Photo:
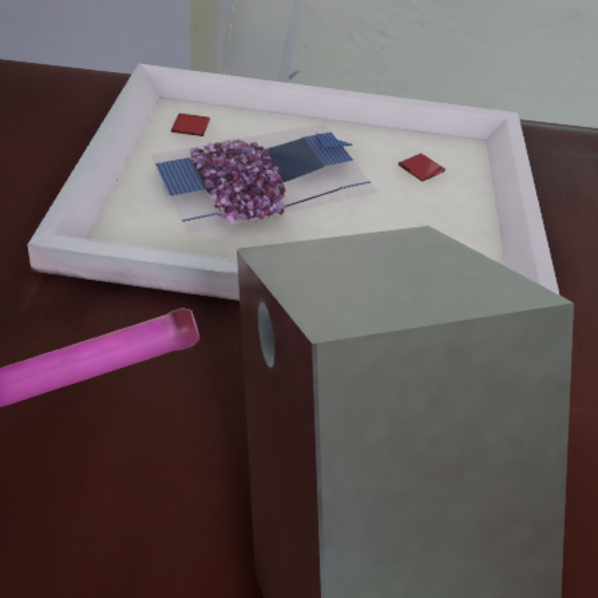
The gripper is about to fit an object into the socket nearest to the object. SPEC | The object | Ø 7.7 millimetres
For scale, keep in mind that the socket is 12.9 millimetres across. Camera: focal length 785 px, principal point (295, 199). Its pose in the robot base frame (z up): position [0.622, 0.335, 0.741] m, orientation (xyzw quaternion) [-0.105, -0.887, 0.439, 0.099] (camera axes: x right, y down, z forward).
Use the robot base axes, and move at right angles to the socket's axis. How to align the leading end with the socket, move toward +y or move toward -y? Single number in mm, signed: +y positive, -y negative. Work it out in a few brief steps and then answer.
Move toward the bottom of the picture ≈ 3.9 mm, along [0.00, 0.73, -0.68]
Move away from the viewer ≈ -1.9 mm, along [0.00, -0.68, -0.73]
y: 3.9 × 0.73 + -1.9 × -0.68 = 4.1 mm
So: 4.1
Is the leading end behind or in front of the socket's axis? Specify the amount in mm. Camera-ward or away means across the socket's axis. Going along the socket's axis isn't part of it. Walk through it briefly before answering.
Leading end at (195, 324), socket at (266, 334)
Gap along the axis ≈ 13.4 mm
Pushed straight in, it lands at (261, 315)
Its miss has a component of 2.0 px away from the viewer
Scale that way ≈ 1.05 px/mm
Offset = 2.0 / 1.05 = 1.9 mm
So: behind, 1.9 mm
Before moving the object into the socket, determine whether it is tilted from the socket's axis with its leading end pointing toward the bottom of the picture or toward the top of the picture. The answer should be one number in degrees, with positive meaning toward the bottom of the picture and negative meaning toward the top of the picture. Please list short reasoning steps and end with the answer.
Leading end at (195, 324)
30 mm back along its center line: (45, 372)
If it were straight, that would be at (36, 347)
The difference has a component of 26.8 px toward the bottom of the picture
At about 5.33 px/mm, that's 26.8 / 5.33 = 5.0 mm
Its tail end leans asin(5.0 / 30) = 10° that way, so its leading end points toward the top of the picture
So: -10
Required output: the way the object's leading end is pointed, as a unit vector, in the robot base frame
[-0.97, 0.00, 0.25]
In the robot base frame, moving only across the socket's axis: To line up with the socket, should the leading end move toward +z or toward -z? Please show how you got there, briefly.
Move toward the bottom of the picture ≈ 3.9 mm, along [0.00, 0.73, -0.68]
Move away from the viewer ≈ -1.9 mm, along [0.00, -0.68, -0.73]
z: 3.9 × -0.68 + -1.9 × -0.73 = -1.3 mm
So: -z
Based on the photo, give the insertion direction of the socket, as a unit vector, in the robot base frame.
[-1.00, 0.00, 0.00]
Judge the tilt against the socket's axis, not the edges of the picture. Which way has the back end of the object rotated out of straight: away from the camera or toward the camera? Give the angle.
Away from the camera, 11°
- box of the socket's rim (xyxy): [258, 301, 274, 367]
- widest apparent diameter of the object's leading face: 40 px
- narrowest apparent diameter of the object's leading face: 2 px
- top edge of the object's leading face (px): (189, 305)
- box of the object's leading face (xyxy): [189, 305, 201, 343]
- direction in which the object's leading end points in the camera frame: [0.95, -0.29, 0.11]
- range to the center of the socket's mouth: 15.9 cm
